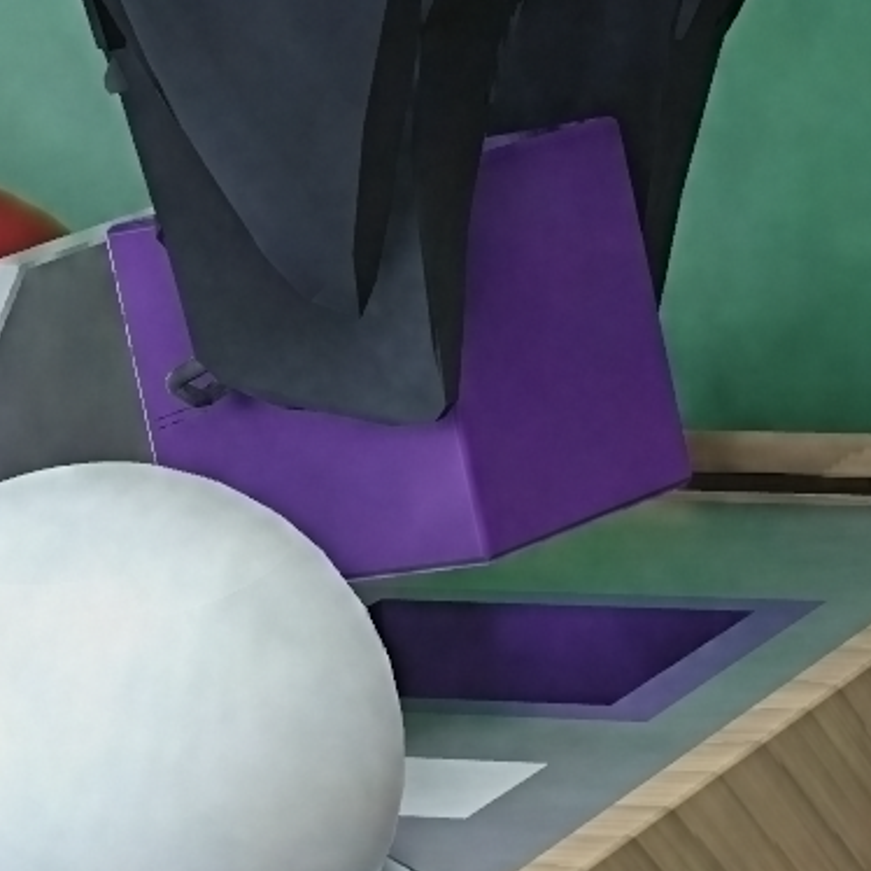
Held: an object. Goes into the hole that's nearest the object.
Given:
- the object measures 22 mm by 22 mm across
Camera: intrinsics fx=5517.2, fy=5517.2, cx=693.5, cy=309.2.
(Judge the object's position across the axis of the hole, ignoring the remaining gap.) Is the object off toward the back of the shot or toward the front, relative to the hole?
Toward the front
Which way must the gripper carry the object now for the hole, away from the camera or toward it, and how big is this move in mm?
Away from the camera, 12 mm.
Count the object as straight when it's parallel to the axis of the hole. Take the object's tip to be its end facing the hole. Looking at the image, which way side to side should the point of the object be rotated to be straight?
Left
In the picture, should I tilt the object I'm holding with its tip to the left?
Yes
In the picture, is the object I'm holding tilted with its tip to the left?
No
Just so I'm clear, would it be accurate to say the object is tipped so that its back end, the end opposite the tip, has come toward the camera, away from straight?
No
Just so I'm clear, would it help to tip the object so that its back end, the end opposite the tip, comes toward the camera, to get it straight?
Yes
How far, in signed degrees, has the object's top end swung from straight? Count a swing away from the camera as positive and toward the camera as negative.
+5°
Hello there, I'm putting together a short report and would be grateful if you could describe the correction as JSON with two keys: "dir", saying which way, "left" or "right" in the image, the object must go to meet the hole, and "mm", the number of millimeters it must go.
{"dir": "right", "mm": 3}
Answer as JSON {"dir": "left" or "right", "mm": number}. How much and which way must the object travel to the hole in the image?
{"dir": "right", "mm": 3}
